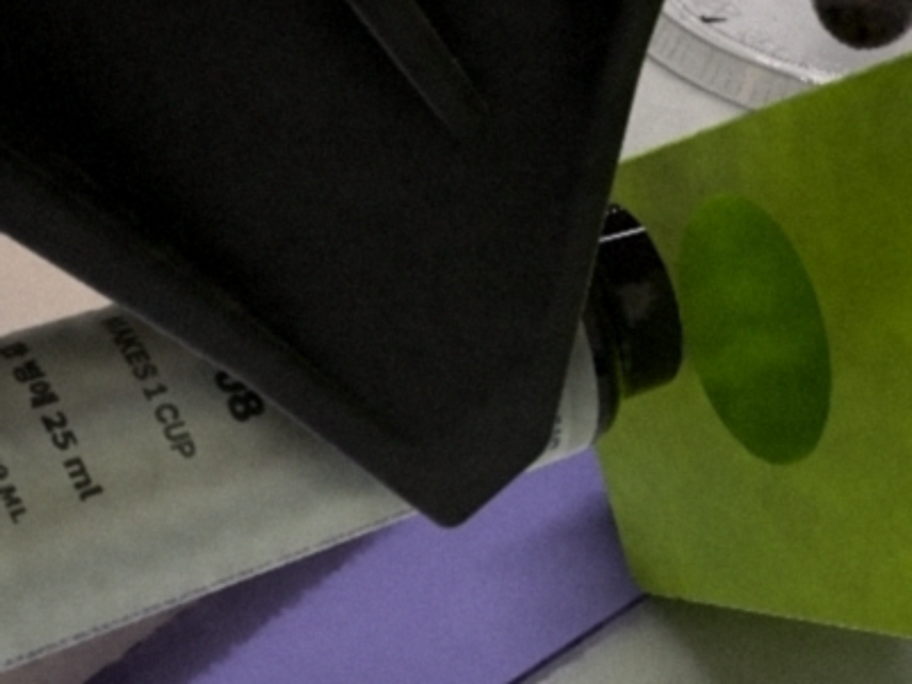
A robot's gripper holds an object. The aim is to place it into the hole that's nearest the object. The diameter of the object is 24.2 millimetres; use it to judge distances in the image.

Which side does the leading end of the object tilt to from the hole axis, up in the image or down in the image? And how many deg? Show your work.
Leading end at [631, 296]
50 mm back along its center line: [100, 471]
If it were straight, that would be at [85, 433]
The difference has a component of 41.0 px down in the image
At about 12.9 px/mm, that's 41.0 / 12.9 = 3.2 mm
Its rear end leans asin(3.2 / 50) = 4° that way, so its leading end points up in the image
Final answer: 4° up
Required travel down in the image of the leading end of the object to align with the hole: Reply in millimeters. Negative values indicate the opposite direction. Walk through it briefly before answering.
Leading end at [631, 296], hole at [750, 333]
Gap along the axis ≈ 11.4 mm
Pushed straight in, it lands at [729, 271]
Its miss has a component of 65.7 px up in the image
Scale that way ≈ 10.17 px/mm
Offset = 65.7 / 10.17 = 6.5 mm
Final answer: 6.5
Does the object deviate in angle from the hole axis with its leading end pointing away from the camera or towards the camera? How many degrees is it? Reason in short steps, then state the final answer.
Leading end at [631, 296]
50 mm back along its center line: [100, 471]
If it were straight, that would be at [85, 433]
The difference has a component of 1.6 px away from the camera
At about 1.63 px/mm, that's 1.6 / 1.63 = 1.0 mm
Its rear end leans asin(1.0 / 50) = 1° that way, so its leading end points towards the camera
Final answer: 1° towards
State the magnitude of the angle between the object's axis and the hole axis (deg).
4
